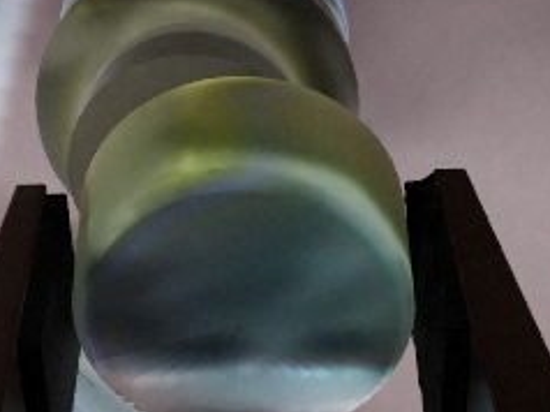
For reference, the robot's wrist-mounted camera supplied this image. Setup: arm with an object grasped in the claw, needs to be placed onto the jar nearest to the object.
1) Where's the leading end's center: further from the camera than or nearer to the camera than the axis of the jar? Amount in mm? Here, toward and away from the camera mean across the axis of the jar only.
Further, 1.3 mm
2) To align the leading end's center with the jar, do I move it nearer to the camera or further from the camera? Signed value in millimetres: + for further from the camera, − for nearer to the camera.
-1.3
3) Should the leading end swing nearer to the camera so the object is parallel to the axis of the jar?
No
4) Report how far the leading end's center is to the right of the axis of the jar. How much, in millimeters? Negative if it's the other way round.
7.9
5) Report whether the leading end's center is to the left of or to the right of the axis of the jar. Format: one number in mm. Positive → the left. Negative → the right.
-7.9
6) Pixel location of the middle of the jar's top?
[190, 172]
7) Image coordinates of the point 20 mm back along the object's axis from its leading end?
[242, 310]
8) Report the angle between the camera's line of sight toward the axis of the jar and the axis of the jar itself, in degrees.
21 degrees
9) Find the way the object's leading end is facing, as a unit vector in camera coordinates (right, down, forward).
[0.07, -0.62, 0.78]
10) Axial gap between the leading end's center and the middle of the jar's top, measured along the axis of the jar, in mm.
15.8 mm
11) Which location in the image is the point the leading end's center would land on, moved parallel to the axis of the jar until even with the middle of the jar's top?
[240, 181]
